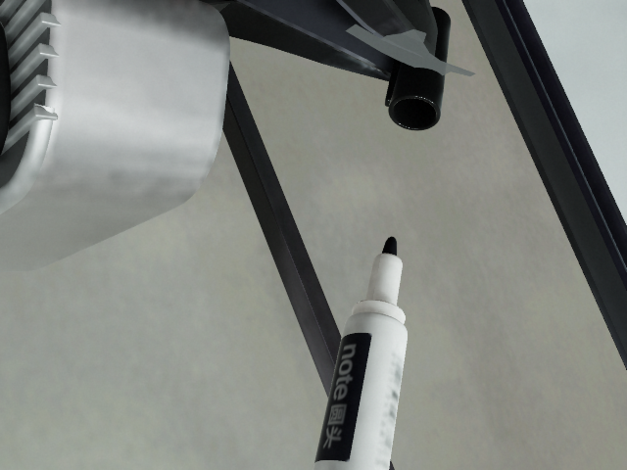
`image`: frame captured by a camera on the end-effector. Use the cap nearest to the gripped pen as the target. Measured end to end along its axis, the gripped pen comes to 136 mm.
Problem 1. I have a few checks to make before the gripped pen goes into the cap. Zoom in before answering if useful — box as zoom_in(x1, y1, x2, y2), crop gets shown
zoom_in(257, 30, 627, 400)
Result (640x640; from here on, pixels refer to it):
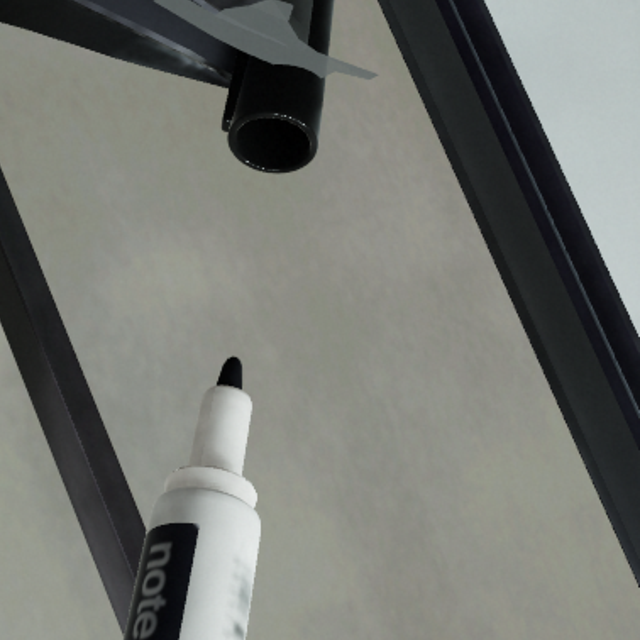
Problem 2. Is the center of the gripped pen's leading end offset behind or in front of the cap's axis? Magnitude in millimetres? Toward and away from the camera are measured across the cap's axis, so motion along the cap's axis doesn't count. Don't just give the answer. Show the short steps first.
Leading end at [234, 357], cap at [271, 145]
Gap along the axis ≈ 34.5 mm
Pushed straight in, it lands at [268, 178]
Its miss has a component of 33.9 px away from the viewer
Scale that way ≈ 4.05 px/mm
Offset = 33.9 / 4.05 = 8.4 mm
So: Behind, 8.4 mm
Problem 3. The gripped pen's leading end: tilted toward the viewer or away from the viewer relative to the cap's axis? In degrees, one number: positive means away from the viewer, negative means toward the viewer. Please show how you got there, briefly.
If it were straight, the gripped pen would be seen about 61° from end-on
It's seen about 54° from end-on
Its tail end leans 61 - 54 = 7° toward the viewer, so its leading end points away from the viewer
So: 7
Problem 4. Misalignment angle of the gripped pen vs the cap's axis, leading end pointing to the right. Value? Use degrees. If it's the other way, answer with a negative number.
0
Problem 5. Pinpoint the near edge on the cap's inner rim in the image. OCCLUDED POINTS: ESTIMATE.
[276, 119]
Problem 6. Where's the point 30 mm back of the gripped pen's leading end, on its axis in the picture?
[202, 537]
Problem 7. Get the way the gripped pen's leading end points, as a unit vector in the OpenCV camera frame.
[0.21, -0.80, 0.57]
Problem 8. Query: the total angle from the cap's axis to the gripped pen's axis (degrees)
6°
